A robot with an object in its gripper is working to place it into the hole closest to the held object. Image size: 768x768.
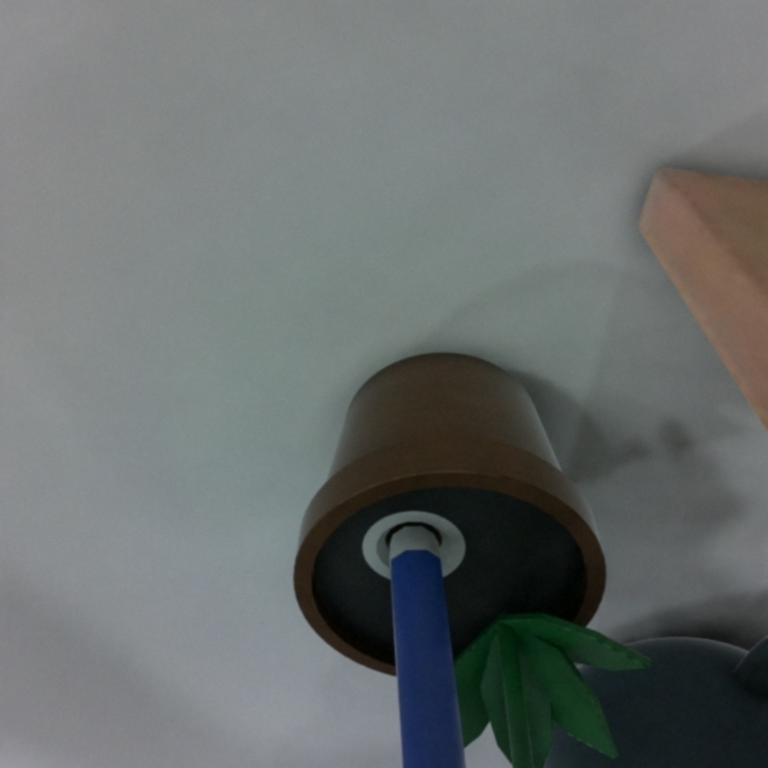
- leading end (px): (412, 539)
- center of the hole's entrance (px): (413, 548)
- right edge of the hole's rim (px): (449, 548)
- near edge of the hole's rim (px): (413, 523)
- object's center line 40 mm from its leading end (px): (429, 720)
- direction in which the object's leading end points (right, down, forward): [-0.04, -0.62, 0.78]
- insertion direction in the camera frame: [0.03, -0.57, 0.82]
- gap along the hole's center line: 1 mm
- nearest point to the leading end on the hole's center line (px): (413, 553)
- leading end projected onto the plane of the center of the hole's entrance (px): (412, 534)
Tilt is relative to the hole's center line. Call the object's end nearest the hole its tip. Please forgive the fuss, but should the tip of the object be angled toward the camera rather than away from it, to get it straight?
No
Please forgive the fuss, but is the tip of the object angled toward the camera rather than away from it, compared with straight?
Yes
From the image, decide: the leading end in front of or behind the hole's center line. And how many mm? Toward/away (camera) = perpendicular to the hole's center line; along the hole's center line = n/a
in front, 4 mm
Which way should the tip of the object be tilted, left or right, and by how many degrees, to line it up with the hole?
Right, 4 degrees
